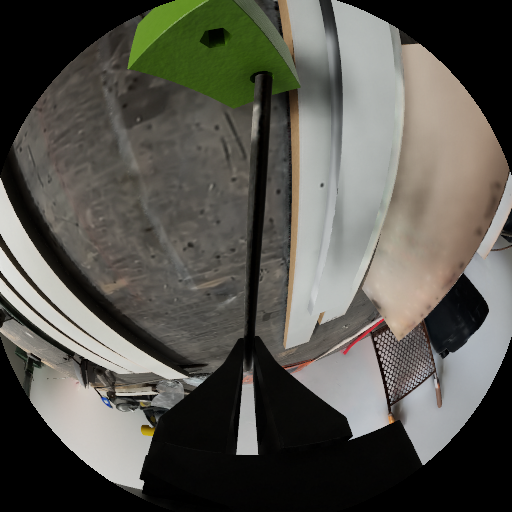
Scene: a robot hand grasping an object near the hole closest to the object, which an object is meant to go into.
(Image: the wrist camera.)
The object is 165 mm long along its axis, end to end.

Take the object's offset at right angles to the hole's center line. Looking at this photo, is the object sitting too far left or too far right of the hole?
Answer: It's sitting too far right.
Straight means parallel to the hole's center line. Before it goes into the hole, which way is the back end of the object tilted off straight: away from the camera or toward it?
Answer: The back end is tilted 5° away from the camera.
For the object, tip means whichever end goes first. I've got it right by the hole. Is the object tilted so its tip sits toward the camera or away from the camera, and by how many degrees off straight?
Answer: Tip toward the camera, 5°
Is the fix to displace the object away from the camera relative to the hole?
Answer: Yes
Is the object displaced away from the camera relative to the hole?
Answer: No
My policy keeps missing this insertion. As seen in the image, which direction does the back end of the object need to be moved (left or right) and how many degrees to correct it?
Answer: Right, 12 degrees
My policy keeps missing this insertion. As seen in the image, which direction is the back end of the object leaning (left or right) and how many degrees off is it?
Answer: Left, 12 degrees
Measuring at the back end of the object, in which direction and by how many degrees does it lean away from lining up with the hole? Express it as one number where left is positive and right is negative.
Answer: +12°
